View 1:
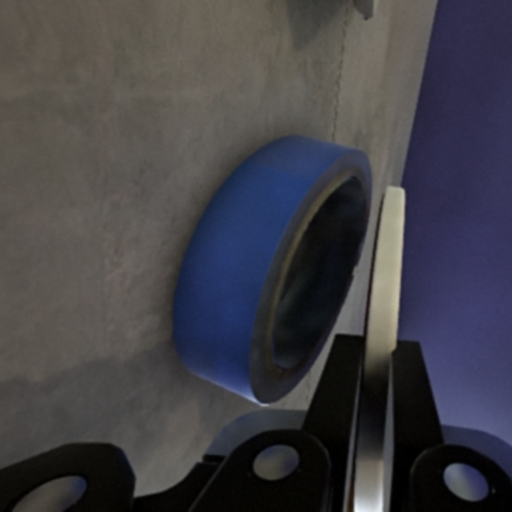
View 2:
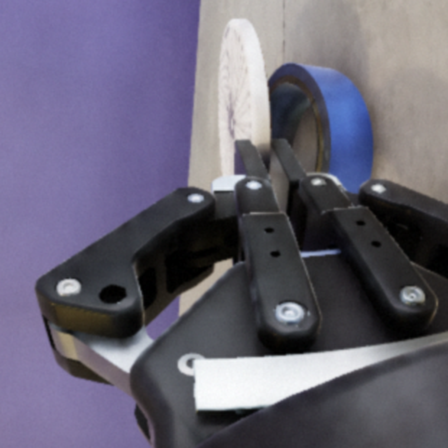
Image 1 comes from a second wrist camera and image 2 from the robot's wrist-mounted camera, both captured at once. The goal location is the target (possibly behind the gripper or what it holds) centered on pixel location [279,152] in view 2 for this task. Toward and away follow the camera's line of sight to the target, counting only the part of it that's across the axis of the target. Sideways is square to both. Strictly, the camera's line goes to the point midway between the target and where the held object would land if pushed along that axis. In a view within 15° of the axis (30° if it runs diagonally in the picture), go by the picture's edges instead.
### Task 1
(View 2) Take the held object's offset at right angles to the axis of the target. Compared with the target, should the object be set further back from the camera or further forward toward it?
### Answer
Further back

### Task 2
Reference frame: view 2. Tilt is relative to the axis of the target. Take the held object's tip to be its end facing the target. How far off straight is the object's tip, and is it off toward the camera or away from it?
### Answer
12°, toward the camera

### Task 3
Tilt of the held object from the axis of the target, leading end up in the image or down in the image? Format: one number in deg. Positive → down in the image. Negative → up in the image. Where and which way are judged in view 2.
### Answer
-8
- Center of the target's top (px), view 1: (330, 269)
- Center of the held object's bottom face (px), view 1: (373, 322)
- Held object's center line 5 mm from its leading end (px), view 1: (386, 324)
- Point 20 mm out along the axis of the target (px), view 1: (378, 285)
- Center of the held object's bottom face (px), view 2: (246, 123)
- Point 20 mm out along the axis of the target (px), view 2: (245, 149)
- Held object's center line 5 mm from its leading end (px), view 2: (237, 123)
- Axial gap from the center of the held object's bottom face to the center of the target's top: 22.1 mm
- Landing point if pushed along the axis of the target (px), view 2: (285, 127)
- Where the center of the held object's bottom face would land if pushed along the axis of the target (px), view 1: (321, 303)

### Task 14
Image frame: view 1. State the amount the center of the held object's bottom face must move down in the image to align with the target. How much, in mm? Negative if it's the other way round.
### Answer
-13.1
